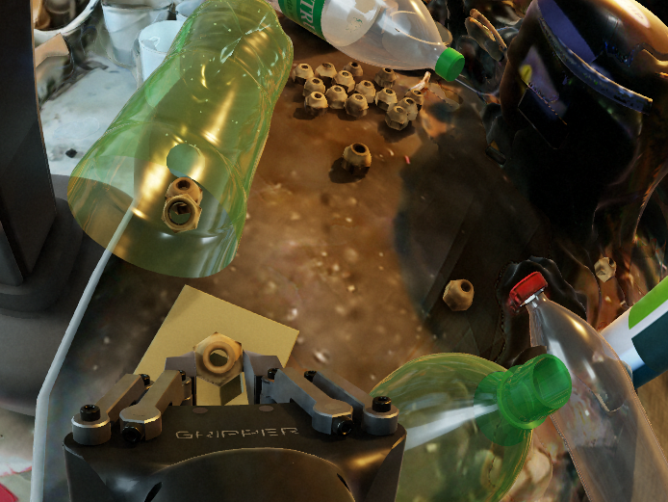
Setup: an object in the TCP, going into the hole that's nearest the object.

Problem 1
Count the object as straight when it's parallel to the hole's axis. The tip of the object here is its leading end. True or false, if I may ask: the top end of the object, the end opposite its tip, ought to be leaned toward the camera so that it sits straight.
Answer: False

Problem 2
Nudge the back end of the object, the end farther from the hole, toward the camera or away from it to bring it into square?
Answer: Away from it

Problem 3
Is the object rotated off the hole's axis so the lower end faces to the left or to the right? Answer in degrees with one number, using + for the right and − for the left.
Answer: -2

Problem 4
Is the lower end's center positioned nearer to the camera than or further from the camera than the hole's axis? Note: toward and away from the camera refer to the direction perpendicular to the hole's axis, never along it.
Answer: further
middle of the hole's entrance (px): (216, 379)
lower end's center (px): (217, 361)
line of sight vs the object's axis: 7 degrees
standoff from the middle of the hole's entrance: 23.6 mm
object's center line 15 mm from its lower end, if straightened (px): (218, 350)
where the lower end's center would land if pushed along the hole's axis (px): (216, 375)
